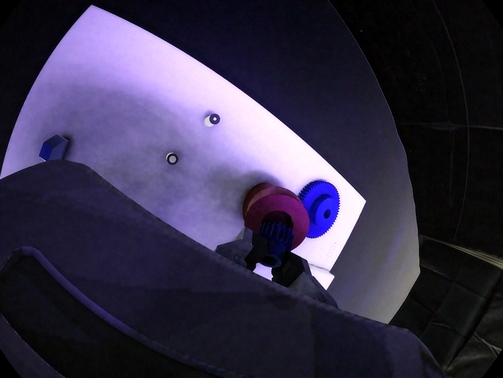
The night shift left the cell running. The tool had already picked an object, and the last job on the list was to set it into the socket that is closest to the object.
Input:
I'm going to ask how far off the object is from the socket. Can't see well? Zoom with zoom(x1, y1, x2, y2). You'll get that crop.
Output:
zoom(230, 180, 330, 280)
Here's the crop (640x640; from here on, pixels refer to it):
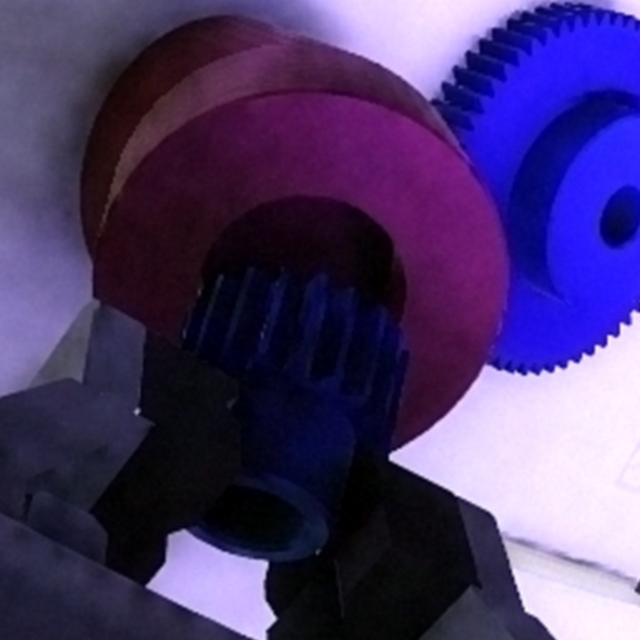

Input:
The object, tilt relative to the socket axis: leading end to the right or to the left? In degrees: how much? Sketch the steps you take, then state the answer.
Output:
Leading end at [297, 342]
20 mm back along its center line: [248, 514]
If it were straight, that would be at [310, 441]
The difference has a component of 73.5 px to the left
At about 11.61 px/mm, that's 73.5 / 11.61 = 6.3 mm
Its rear end leans asin(6.3 / 20) = 18° that way, so its leading end points to the right
So: 18° right

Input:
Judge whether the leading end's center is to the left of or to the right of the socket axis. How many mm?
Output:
1.3 mm left

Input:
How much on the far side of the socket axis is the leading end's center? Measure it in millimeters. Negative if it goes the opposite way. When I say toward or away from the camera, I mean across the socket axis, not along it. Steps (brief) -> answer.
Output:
Leading end at [297, 342], socket at [302, 295]
Gap along the axis ≈ 20.1 mm
Pushed straight in, it lands at [287, 267]
Its miss has a component of 29.7 px nearer to the camera
Scale that way ≈ 8.2 px/mm
Offset = 29.7 / 8.2 = 3.6 mm
So: -3.6

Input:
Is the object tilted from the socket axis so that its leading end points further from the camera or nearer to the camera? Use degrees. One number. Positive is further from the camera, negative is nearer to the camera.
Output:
-25

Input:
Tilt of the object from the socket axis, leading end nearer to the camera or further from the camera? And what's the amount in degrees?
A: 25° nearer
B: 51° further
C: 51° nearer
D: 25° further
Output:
A

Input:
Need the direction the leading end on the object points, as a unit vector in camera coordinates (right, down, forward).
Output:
[0.29, -0.63, 0.72]

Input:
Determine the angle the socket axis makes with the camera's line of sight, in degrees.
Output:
23
